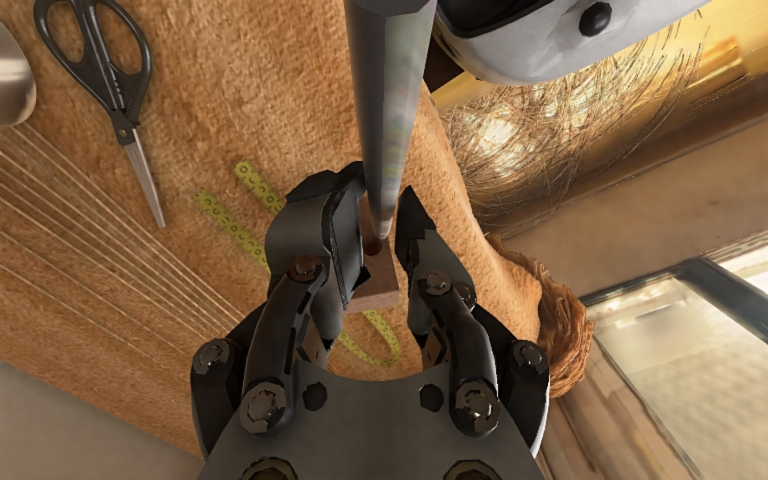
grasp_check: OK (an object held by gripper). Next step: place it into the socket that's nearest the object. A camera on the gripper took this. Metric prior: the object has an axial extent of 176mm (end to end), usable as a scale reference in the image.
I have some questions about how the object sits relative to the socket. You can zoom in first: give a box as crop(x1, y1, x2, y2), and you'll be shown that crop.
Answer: crop(340, 190, 440, 290)
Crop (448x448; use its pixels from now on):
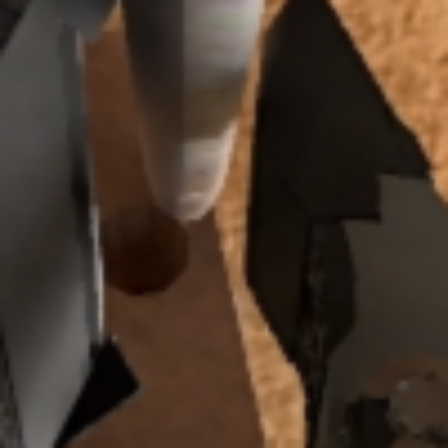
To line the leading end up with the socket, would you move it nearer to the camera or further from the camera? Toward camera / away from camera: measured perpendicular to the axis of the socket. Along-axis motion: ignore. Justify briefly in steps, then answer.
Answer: Leading end at (185, 190), socket at (139, 248)
Gap along the axis ≈ 3.8 mm
Pushed straight in, it lands at (185, 201)
Its miss has a component of 45.4 px further from the camera
Scale that way ≈ 5.53 px/mm
Offset = 45.4 / 5.53 = 8.2 mm
So: Nearer
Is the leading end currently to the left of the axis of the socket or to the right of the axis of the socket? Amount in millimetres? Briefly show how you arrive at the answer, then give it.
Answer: Leading end at (185, 190), socket at (139, 248)
Gap along the axis ≈ 3.8 mm
Pushed straight in, it lands at (185, 201)
Its miss has a component of 47.0 px to the right
Scale that way ≈ 6.13 px/mm
Offset = 47.0 / 6.13 = 7.7 mm
So: Right, 7.7 mm
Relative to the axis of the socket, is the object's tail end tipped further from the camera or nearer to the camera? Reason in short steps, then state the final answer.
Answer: If it were straight, the object would be seen about 27° from end-on
It's seen about 9° from end-on
Its tail end leans 27 - 9 = 18° nearer to the camera, so its leading end points further from the camera
So: Nearer
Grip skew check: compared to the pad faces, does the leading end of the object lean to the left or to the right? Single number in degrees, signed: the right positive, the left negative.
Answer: -1
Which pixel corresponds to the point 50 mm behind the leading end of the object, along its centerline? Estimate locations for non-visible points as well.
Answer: (187, 126)
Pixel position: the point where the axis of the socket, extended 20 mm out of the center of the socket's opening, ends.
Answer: (135, 192)
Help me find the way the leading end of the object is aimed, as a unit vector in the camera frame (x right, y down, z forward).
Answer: [-0.02, 0.13, 0.99]
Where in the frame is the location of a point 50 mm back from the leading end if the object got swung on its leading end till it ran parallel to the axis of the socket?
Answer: (185, 11)
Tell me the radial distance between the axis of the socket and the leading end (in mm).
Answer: 11.2 mm
